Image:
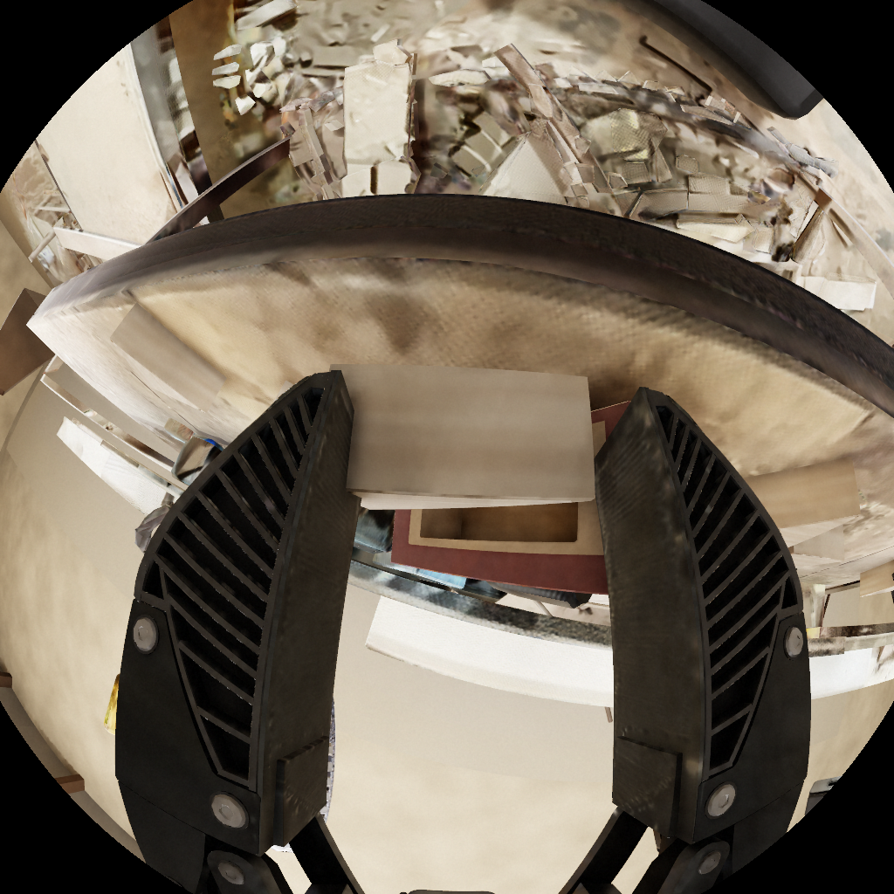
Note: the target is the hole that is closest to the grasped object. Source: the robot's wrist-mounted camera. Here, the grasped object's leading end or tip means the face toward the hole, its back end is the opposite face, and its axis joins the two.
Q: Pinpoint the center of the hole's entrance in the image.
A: [482, 499]
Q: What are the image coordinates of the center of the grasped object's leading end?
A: [453, 458]
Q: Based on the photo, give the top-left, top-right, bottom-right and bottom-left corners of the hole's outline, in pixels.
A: [425, 472], [577, 438], [577, 542], [419, 537]
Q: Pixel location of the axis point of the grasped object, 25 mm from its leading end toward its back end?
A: [366, 435]
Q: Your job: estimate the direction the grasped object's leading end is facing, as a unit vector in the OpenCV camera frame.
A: [0.70, 0.21, 0.69]
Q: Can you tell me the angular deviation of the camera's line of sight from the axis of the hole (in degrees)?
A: 49°
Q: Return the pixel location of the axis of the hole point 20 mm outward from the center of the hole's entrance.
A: [432, 490]
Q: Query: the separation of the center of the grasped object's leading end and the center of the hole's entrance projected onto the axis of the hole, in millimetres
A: 27.9 mm
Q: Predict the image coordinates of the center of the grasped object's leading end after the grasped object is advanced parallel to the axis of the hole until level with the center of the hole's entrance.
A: [528, 477]
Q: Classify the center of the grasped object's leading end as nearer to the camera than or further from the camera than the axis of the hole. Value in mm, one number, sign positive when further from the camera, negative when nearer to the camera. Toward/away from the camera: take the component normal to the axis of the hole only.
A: -18.1
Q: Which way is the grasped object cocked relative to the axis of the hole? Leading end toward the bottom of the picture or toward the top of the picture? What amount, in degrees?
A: 0°
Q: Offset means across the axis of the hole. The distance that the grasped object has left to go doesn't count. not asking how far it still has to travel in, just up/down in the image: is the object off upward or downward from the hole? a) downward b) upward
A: b
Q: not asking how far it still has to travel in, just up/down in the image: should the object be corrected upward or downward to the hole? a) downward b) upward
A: a
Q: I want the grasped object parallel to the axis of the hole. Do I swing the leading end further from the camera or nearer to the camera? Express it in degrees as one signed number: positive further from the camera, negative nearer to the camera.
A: -9
